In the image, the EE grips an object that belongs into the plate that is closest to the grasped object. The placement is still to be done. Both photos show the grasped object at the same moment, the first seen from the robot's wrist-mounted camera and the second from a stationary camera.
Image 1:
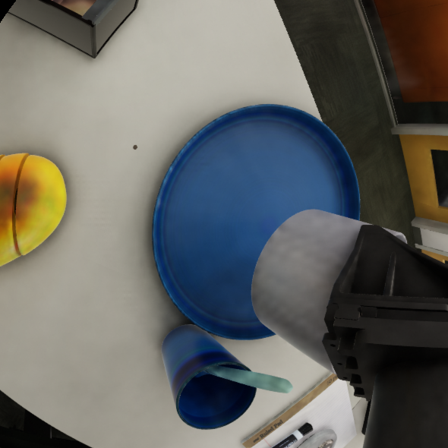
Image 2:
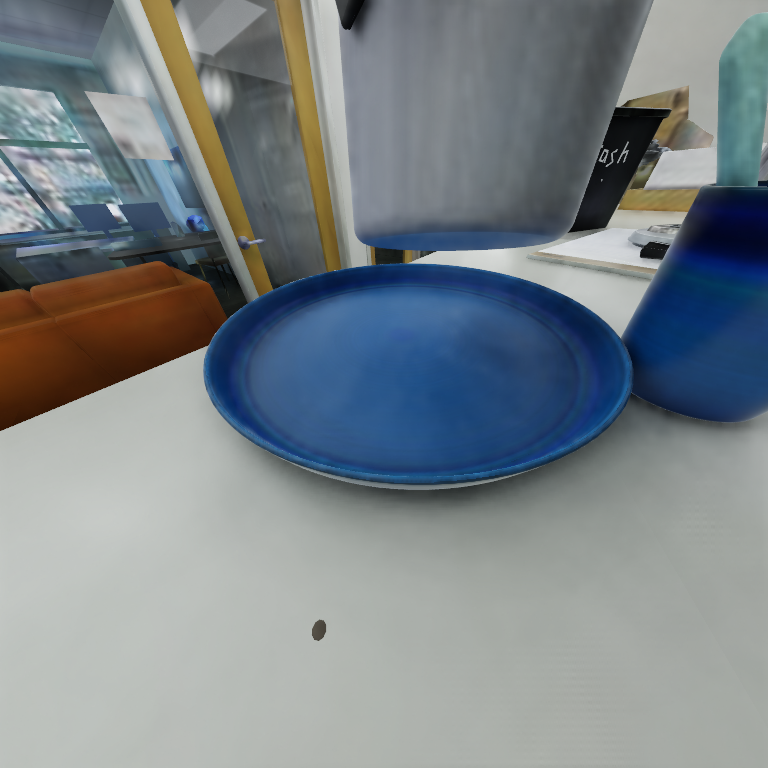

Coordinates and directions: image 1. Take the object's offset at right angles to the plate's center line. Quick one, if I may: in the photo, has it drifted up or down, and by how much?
Down, 28 mm
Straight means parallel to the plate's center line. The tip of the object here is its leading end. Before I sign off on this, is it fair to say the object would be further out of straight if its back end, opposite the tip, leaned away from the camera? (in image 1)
Yes
